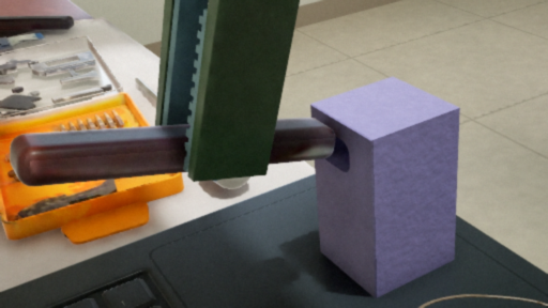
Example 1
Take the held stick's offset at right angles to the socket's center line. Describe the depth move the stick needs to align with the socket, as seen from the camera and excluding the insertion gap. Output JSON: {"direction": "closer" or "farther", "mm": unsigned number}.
{"direction": "farther", "mm": 1}

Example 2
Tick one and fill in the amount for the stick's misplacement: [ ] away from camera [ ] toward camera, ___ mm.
Toward camera, 1 mm

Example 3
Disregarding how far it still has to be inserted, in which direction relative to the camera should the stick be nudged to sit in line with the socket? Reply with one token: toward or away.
away

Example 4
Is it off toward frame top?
Yes

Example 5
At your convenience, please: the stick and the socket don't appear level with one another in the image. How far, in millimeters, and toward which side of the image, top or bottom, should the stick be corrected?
Toward the bottom, 5 mm

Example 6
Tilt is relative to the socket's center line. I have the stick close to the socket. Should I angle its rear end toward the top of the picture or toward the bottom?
Bottom

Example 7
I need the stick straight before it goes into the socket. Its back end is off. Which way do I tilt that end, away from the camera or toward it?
Away from the camera.
